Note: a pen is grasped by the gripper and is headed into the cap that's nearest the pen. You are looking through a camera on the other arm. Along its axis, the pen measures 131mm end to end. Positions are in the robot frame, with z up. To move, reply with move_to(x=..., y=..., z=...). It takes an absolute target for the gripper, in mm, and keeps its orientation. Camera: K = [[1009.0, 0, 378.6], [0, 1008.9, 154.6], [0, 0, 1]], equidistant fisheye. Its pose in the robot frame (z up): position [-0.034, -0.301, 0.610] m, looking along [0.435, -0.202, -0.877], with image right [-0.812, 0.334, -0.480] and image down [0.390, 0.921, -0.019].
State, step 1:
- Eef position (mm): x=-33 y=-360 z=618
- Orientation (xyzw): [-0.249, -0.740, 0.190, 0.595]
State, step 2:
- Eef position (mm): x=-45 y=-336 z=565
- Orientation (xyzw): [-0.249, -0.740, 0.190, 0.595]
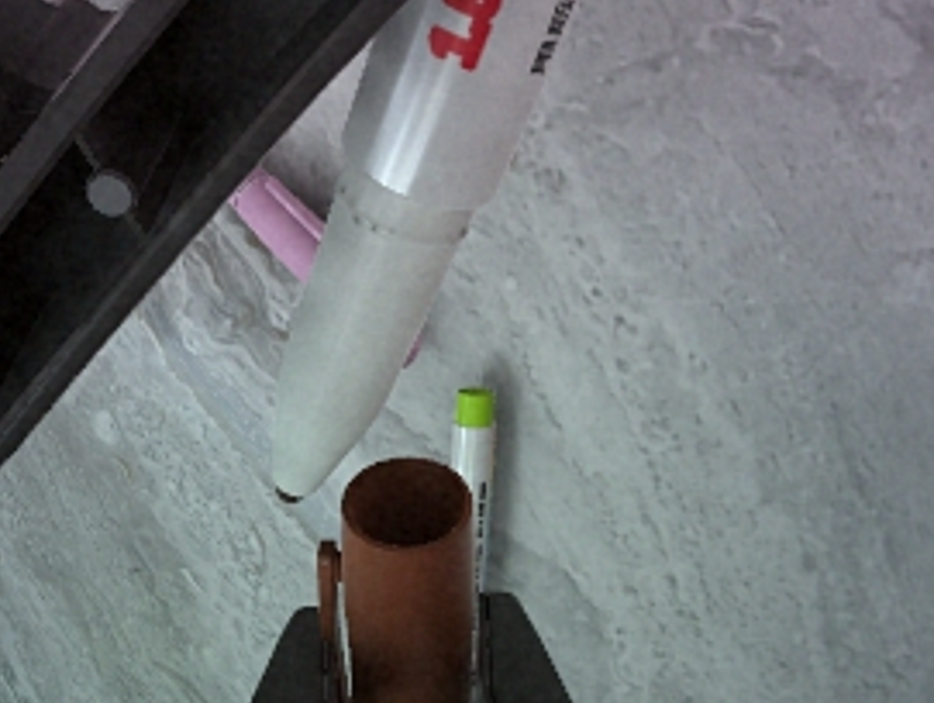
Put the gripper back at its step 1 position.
move_to(x=-33, y=-360, z=618)
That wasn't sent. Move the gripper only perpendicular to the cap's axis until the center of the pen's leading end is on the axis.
move_to(x=-52, y=-334, z=559)
